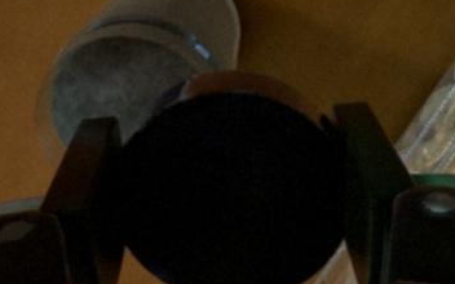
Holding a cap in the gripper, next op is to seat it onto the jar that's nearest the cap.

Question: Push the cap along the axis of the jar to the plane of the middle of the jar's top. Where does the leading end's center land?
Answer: x=235, y=146
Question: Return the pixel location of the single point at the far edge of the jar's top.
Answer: x=118, y=187
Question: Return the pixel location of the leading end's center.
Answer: x=232, y=175
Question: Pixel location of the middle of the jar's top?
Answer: x=135, y=115
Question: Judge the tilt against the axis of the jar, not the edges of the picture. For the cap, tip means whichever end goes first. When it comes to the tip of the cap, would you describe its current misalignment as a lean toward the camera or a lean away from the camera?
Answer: Toward
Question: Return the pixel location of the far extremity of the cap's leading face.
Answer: x=205, y=262
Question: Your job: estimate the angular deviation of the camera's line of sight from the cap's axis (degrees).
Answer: 28
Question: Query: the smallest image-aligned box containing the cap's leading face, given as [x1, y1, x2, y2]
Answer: [122, 69, 344, 265]
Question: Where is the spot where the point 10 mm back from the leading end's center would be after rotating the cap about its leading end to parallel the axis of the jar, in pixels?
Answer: x=231, y=199
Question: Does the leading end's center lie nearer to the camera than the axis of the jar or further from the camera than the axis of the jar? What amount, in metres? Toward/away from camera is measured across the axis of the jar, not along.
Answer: 0.001 m further
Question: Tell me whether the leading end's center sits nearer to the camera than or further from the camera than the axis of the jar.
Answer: Further
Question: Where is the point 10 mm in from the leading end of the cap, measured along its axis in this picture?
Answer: x=230, y=200
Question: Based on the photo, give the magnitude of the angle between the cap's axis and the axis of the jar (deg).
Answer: 2
